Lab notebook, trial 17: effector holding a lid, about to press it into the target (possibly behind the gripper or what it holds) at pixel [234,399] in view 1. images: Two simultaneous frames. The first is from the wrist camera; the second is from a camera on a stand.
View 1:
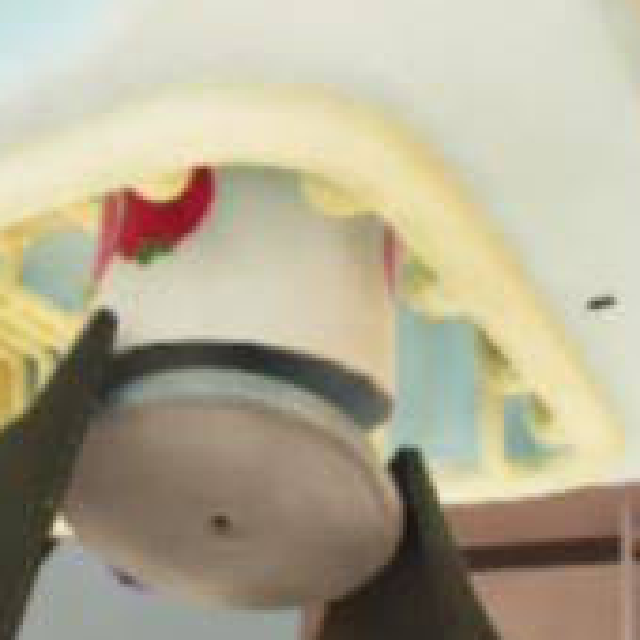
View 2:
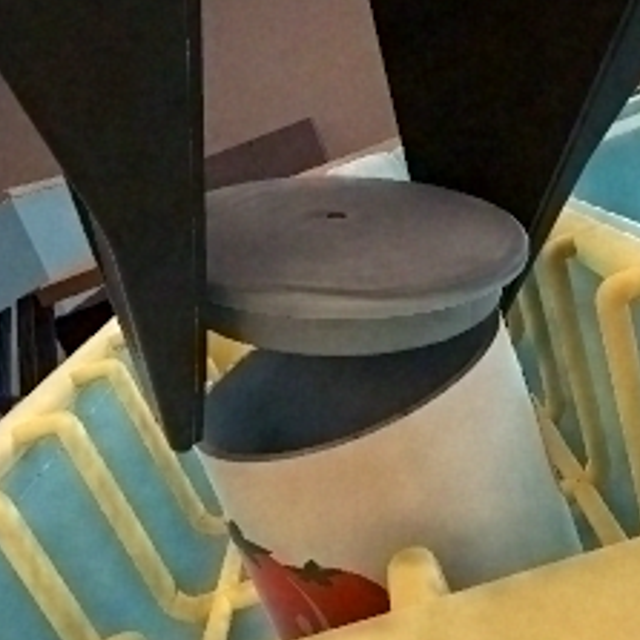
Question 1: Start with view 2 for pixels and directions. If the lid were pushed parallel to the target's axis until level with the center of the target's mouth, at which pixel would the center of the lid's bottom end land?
(369, 356)
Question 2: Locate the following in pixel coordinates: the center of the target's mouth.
(342, 356)
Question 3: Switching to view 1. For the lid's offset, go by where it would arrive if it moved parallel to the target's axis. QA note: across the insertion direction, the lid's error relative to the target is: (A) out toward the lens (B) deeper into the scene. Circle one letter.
A
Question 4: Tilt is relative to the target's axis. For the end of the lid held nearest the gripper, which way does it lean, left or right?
left
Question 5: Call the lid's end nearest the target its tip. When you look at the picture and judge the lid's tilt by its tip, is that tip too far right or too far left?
The tip is too far right.
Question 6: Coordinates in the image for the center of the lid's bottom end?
(231, 475)
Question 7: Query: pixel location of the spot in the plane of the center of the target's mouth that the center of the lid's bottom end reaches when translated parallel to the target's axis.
(237, 387)
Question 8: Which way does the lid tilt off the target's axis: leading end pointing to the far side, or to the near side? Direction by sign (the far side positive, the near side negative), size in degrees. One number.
+22
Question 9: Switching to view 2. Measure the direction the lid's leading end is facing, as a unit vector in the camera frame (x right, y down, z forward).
[-0.01, 0.95, 0.30]
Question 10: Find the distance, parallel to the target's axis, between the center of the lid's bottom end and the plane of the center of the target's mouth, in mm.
12.4 mm
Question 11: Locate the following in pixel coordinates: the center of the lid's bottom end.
(336, 271)
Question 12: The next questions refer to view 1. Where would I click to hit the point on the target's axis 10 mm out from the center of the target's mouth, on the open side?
(229, 467)
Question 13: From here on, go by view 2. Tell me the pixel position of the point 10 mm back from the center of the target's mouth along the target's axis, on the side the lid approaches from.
(316, 291)
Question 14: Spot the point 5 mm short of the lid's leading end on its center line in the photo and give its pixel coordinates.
(336, 235)
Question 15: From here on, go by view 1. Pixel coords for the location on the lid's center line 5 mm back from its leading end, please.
(225, 505)
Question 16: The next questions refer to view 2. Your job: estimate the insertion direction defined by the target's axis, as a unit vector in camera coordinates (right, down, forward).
[0.35, 0.92, 0.17]
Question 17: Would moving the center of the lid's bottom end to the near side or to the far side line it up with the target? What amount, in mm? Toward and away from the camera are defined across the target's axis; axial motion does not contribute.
far side, 3.5 mm
